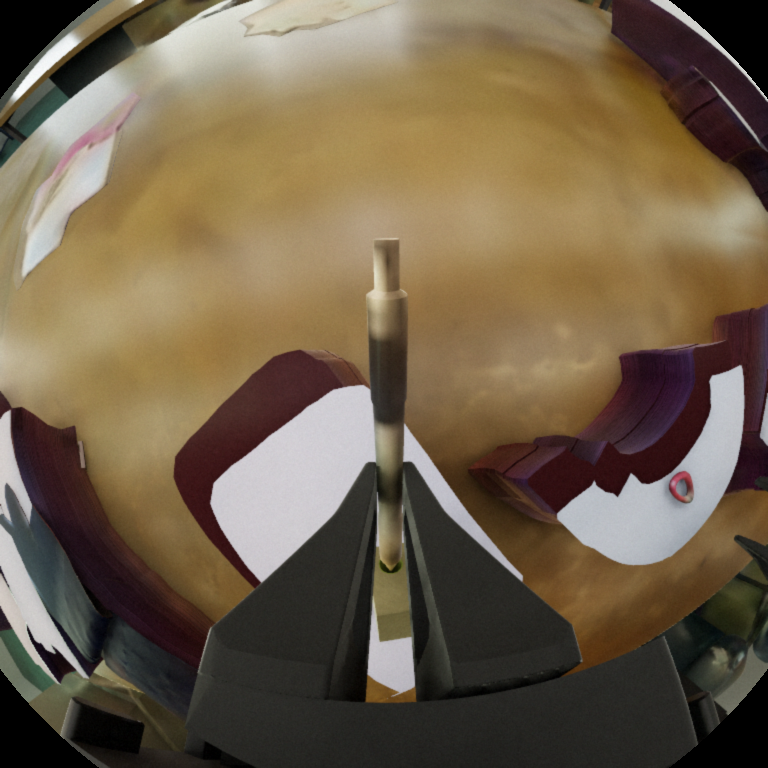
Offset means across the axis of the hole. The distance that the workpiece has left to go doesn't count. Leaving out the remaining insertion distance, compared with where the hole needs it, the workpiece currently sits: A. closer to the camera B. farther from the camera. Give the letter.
A

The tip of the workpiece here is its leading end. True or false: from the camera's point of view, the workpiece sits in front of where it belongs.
True
